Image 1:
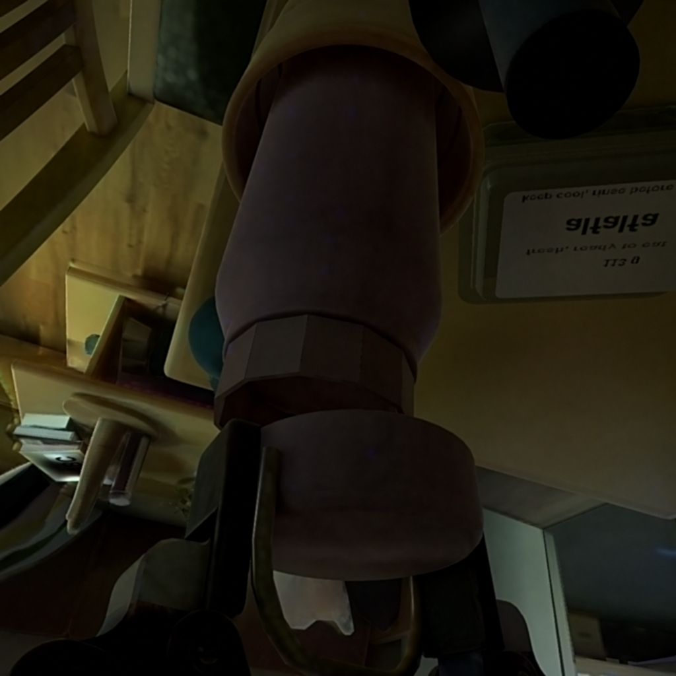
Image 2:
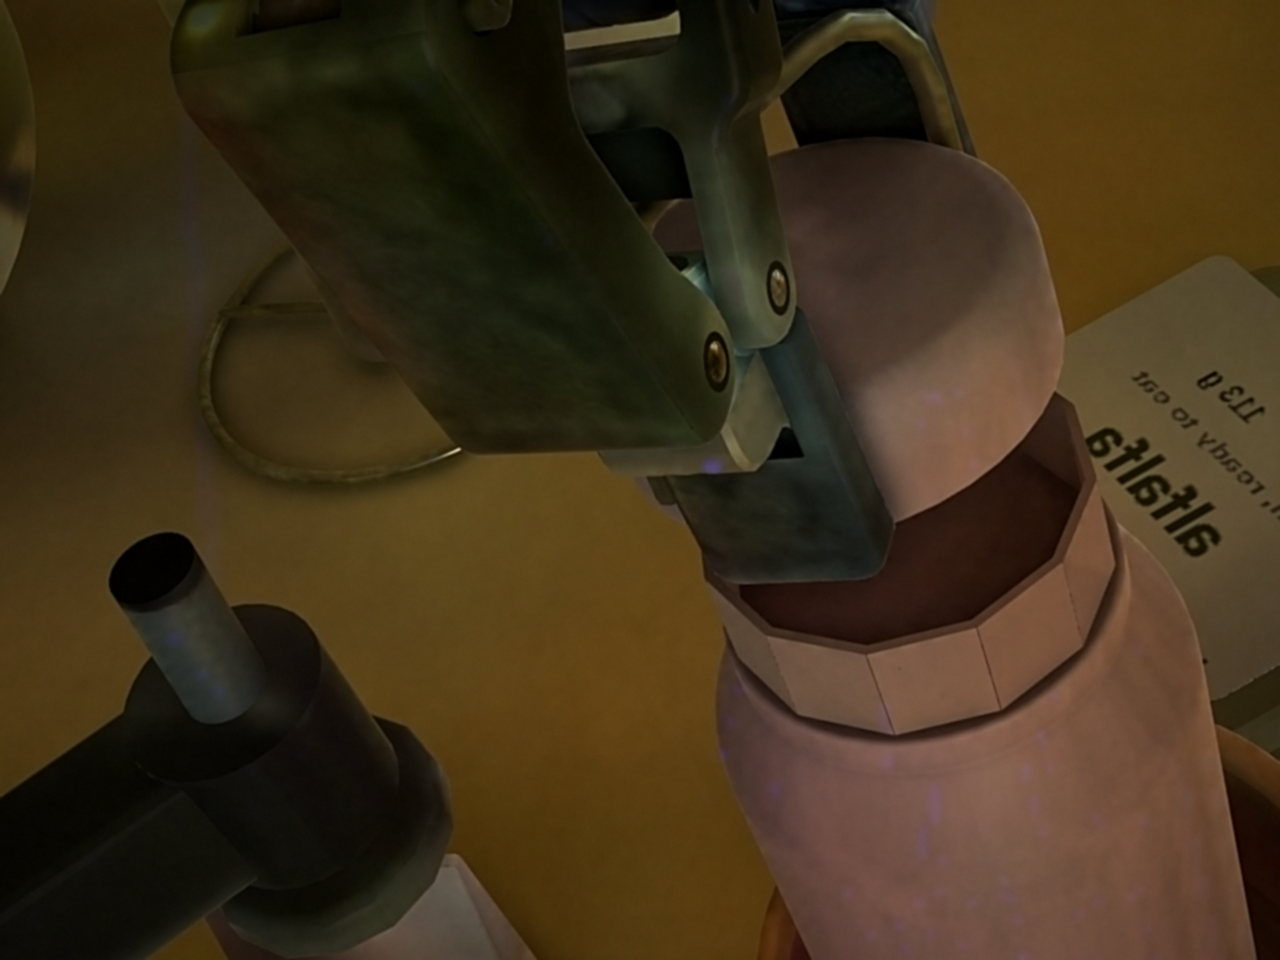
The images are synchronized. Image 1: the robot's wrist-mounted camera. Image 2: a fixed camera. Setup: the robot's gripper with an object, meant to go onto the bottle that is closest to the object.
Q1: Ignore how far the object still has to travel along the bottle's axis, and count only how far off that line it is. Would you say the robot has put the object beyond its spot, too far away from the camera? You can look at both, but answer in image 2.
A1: Yes
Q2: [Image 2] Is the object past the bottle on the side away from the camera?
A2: Yes
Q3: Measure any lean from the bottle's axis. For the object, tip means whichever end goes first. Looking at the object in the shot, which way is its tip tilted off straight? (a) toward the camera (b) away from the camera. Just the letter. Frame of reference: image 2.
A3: a
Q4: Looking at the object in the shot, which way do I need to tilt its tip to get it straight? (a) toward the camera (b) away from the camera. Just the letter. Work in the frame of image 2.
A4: b
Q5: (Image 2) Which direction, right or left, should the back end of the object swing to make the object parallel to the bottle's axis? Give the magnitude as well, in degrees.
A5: 1° right
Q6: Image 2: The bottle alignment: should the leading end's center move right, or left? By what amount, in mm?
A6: 2 mm right
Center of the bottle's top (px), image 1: x=311, y=429
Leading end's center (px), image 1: x=352, y=469
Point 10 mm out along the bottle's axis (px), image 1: x=306, y=464
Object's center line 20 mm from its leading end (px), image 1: x=352, y=551
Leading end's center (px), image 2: x=838, y=382
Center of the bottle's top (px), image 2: x=889, y=491
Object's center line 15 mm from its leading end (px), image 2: x=807, y=295
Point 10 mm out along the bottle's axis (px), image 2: x=872, y=439
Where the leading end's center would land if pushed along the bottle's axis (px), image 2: x=856, y=437
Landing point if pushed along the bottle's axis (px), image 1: x=355, y=431
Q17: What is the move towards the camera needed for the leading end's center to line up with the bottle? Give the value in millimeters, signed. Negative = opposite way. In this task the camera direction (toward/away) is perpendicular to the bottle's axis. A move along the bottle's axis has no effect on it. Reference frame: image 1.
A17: -1
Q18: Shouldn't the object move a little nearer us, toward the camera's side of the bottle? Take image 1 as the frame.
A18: No
